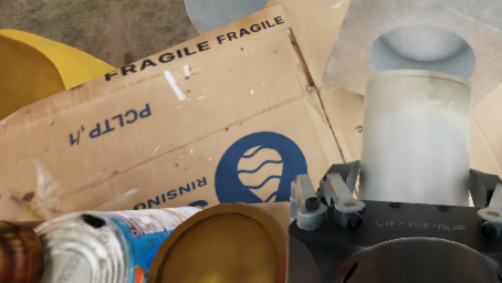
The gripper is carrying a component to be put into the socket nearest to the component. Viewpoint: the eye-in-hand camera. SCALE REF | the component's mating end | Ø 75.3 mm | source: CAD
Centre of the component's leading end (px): (418,84)
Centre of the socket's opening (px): (421,64)
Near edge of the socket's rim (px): (425,23)
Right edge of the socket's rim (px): (475,69)
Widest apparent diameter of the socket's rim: 108 px
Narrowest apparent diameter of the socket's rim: 70 px
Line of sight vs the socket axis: 48°
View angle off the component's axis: 77°
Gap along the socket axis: 16.0 mm
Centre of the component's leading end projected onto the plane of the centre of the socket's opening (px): (419,66)

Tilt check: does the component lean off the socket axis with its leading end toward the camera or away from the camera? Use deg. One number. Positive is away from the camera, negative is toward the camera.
-25

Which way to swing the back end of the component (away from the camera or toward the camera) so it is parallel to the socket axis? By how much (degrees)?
25° toward

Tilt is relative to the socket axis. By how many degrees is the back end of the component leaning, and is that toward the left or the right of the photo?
2°, toward the right.

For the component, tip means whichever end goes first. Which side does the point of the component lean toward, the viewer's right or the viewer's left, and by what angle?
The viewer's left, 2°

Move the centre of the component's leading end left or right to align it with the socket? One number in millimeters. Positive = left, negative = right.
-0.9

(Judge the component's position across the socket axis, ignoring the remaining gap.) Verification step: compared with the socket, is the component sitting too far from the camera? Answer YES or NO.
YES

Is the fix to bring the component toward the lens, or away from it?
Toward the lens, 3.1 mm.
